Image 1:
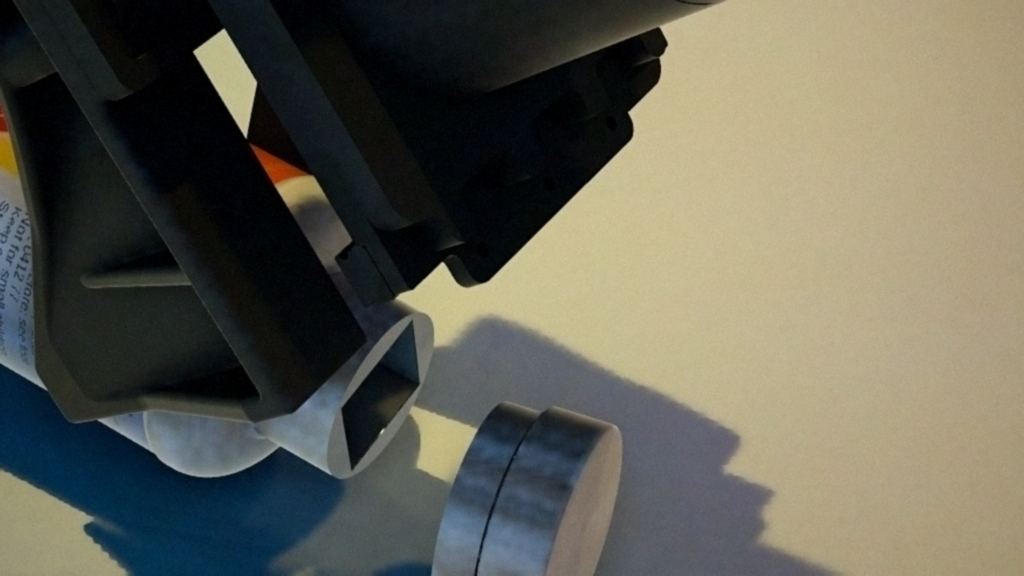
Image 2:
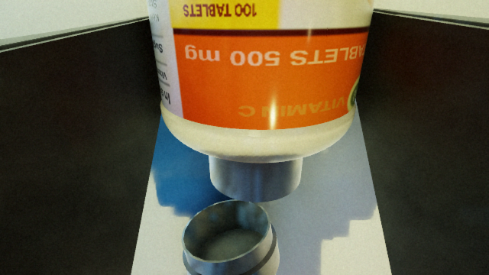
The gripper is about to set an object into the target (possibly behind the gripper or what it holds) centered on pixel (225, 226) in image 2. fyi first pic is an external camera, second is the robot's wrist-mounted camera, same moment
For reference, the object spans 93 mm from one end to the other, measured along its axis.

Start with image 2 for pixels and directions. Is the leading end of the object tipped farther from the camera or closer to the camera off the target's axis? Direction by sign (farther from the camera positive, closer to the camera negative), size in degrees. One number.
7
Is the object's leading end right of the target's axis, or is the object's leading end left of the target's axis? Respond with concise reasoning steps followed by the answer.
Leading end at (255, 172), target at (225, 226)
Gap along the axis ≈ 24.2 mm
Pushed straight in, it lands at (264, 226)
Its miss has a component of 37.8 px right
Scale that way ≈ 2.51 px/mm
Offset = 37.8 / 2.51 = 15.1 mm
=> right
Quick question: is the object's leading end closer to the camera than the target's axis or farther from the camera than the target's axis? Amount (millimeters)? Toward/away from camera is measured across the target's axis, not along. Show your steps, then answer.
Image 2: leading end at (255, 172), target at (225, 226)
Image 1: leading end at (381, 396), target at (475, 507)
Let g be the gap along the axis, d the offset away from image 2's camera, and s the offset to the right in image 2
s ≈ 15.1 mm
In image 2 it looks 14.7 mm out along the axis: 0.79 g + 0.62 d - 0.05 s = 14.7
In image 1 it looks 21.1 mm out along the axis: 0.97 g - 0.14 d - 0.21 s = 21.1
Solving: g = 24.2 mm, d = -5.9 mm
=> closer, 5.9 mm
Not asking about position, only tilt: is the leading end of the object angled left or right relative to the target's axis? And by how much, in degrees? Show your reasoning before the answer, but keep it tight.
Leading end at (255, 172)
50 mm back along its center line: (258, 17)
If it were straight, that would be at (228, 21)
The difference has a component of 26.8 px right
At about 3.54 px/mm, that's 26.8 / 3.54 = 7.6 mm
Its tail end leans asin(7.6 / 50) = 9° that way, so its leading end points left
=> left, 9°
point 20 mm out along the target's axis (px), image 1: (364, 471)
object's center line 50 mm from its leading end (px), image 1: (151, 268)
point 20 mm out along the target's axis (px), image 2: (215, 183)
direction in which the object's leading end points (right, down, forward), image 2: [0.00, 0.90, 0.44]
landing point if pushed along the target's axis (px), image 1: (512, 437)
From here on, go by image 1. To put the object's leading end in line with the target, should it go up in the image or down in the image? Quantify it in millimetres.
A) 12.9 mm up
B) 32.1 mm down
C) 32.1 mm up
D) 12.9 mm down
D
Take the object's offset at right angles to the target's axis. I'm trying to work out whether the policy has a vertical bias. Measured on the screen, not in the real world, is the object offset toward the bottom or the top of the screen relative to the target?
Top
